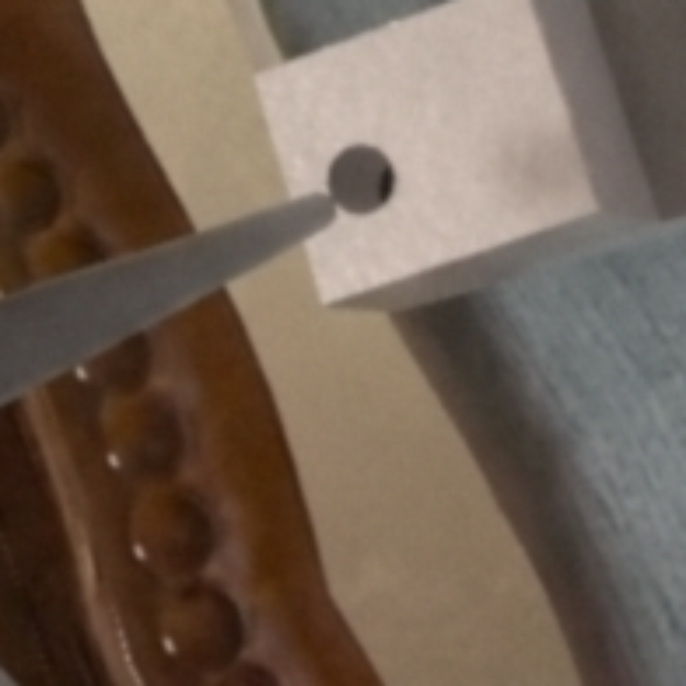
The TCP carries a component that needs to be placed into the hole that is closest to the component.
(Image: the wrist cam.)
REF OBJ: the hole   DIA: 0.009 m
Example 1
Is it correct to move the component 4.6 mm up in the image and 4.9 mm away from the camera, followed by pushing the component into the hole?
No. Tilt the component's tail end 5 degrees up in the image and 12 degrees away from the camera, pivoting on its leading end. Then make that move, and guide it straight in.

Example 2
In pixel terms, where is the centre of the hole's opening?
(360, 179)

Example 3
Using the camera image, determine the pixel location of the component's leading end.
(319, 210)

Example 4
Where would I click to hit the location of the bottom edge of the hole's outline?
(355, 215)

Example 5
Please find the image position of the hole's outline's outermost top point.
(366, 144)

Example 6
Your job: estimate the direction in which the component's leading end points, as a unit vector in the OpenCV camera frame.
[0.21, 0.04, 0.98]

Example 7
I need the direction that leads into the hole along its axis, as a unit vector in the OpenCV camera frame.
[0.39, 0.15, 0.91]

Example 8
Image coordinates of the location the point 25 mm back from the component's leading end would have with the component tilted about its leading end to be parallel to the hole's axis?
(246, 199)

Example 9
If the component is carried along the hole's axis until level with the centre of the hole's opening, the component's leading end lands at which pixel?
(390, 220)
